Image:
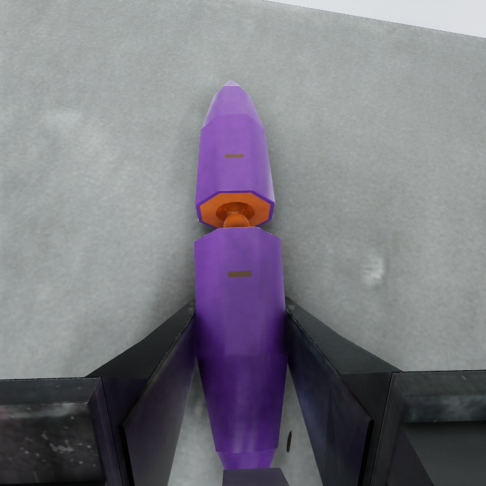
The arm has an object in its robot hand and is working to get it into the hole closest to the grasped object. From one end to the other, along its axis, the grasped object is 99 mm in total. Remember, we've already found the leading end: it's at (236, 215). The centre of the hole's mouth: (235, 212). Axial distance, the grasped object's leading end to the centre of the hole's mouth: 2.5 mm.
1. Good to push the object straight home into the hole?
Not yet. Move the object 1.9 mm away from the camera. Then guide it straight in.
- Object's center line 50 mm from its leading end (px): (241, 333)
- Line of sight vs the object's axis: 60°
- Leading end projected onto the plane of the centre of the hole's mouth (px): (235, 210)
